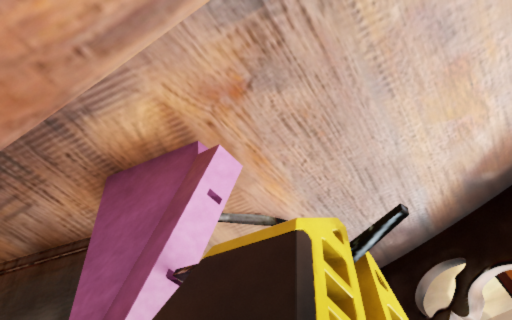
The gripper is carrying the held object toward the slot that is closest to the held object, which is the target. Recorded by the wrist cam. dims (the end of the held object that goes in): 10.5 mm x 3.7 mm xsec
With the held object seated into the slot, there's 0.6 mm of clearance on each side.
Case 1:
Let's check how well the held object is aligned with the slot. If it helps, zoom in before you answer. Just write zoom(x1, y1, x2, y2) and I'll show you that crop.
zoom(130, 220, 230, 320)
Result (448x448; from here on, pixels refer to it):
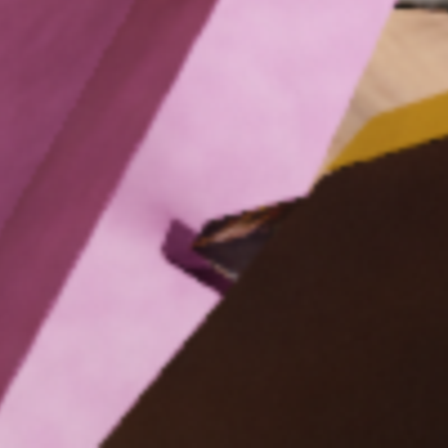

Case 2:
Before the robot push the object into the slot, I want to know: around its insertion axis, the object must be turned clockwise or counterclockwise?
Counterclockwise

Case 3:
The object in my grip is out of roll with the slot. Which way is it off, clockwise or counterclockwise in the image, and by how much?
Clockwise, by 6.2°.

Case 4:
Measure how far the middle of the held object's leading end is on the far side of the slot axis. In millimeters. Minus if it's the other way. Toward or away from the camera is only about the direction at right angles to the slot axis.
+0.6
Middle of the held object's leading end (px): (224, 255)
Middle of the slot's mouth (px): (201, 258)
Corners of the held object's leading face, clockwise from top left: (205, 220), (260, 264), (244, 290), (188, 246)
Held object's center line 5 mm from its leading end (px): (243, 253)
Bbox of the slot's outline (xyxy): [155, 216, 245, 300]
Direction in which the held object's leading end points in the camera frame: [-0.60, 0.29, 0.74]
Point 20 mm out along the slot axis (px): (294, 252)
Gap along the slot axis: 4.4 mm
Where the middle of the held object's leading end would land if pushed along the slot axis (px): (205, 256)
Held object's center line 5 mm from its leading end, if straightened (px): (247, 254)
